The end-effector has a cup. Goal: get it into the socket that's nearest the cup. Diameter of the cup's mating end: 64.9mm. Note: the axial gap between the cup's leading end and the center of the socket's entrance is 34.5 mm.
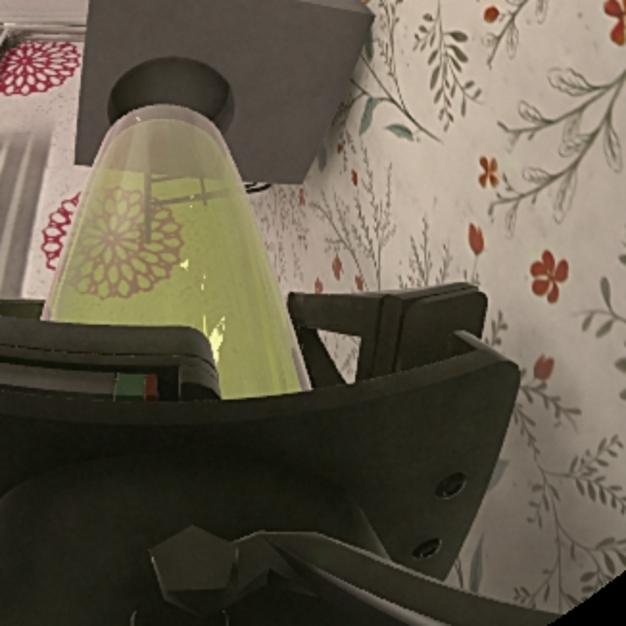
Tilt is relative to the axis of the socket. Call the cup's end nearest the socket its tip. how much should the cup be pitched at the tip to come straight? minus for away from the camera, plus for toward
+5°

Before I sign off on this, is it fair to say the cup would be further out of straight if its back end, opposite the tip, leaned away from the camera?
No

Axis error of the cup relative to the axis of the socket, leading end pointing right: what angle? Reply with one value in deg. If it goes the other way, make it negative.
1

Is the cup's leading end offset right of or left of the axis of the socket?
Left

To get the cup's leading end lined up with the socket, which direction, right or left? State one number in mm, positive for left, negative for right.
-5.2

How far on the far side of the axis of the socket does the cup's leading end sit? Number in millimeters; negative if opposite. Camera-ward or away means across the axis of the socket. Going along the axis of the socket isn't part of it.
-0.1
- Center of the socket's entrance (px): (171, 111)
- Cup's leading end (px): (163, 155)
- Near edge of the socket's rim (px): (168, 56)
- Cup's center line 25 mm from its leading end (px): (164, 189)
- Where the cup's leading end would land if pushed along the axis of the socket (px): (161, 112)
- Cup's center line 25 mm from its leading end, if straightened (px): (165, 193)
